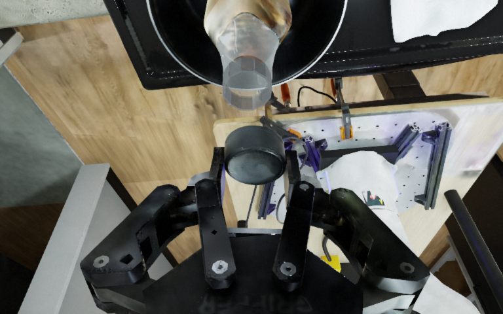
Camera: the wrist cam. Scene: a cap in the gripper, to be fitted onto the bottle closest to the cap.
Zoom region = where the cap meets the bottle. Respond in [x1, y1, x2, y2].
[180, 20, 340, 180]
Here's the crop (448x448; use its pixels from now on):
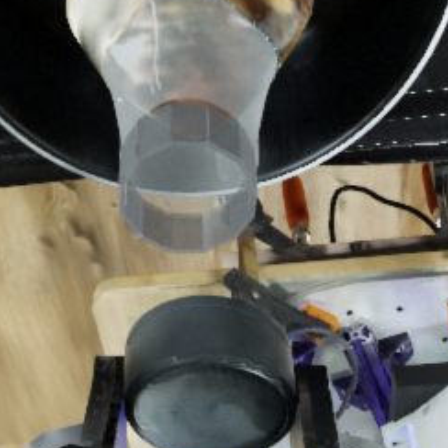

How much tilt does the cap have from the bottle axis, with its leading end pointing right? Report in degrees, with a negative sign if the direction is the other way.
0

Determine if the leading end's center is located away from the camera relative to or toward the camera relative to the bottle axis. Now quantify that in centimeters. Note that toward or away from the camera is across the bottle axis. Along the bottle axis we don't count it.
2.00 cm away

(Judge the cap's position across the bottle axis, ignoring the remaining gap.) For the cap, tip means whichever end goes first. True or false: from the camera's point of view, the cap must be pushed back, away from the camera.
False

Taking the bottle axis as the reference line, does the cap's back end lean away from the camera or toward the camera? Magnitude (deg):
1° away
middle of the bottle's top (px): (187, 200)
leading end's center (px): (208, 352)
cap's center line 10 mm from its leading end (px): (209, 384)
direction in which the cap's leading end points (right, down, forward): [-0.01, -0.76, 0.64]
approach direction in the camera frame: [-0.01, -0.76, 0.65]
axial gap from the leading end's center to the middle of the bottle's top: 3.22 cm
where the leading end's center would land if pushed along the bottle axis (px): (206, 262)
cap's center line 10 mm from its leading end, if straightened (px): (209, 383)
